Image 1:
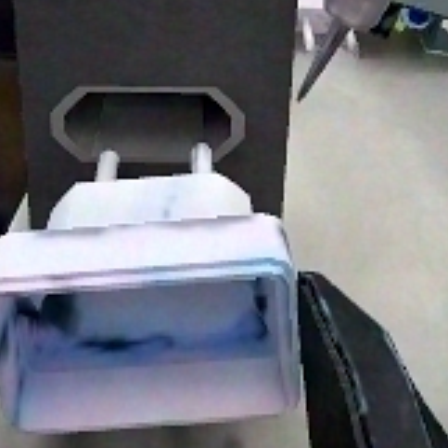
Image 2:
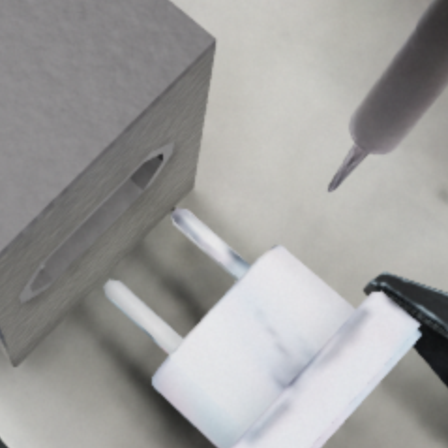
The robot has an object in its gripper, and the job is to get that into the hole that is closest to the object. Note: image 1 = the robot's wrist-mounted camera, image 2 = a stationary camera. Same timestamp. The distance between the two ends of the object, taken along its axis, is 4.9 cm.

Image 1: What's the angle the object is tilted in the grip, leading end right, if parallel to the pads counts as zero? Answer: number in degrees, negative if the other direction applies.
-1

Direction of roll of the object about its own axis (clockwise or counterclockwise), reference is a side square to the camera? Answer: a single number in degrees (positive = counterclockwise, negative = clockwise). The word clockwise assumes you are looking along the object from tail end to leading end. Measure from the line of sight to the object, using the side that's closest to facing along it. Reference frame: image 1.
9

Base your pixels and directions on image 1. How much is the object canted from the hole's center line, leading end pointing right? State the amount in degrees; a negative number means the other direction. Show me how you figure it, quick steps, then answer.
Leading end at (155, 150)
30 mm back along its center line: (148, 257)
If it were straight, that would be at (147, 257)
The difference has a component of 1.1 px right
At about 6.12 px/mm, that's 1.1 / 6.12 = 0.2 mm
Its tail end leans asin(0.2 / 30) = 0° that way
=> 0

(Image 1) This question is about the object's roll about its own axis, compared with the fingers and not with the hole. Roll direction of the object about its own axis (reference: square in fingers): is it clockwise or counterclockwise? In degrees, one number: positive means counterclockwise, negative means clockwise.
8

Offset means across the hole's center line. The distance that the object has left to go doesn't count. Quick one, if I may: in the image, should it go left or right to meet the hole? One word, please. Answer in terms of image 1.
left

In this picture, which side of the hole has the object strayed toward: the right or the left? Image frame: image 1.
It has strayed toward the right.

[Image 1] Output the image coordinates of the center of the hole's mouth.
(147, 125)

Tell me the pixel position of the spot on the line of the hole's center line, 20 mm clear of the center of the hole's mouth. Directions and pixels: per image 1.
(142, 182)

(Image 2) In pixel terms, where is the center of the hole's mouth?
(98, 222)

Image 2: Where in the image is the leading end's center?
(140, 247)

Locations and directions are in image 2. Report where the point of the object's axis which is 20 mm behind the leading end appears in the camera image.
(219, 318)

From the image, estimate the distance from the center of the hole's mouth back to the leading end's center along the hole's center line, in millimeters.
9.4

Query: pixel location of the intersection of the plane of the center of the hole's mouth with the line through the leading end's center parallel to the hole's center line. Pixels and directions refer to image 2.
(105, 215)

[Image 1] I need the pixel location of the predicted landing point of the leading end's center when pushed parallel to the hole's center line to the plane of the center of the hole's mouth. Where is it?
(156, 125)

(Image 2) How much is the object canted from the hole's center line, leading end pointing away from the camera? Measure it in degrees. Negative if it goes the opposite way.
0
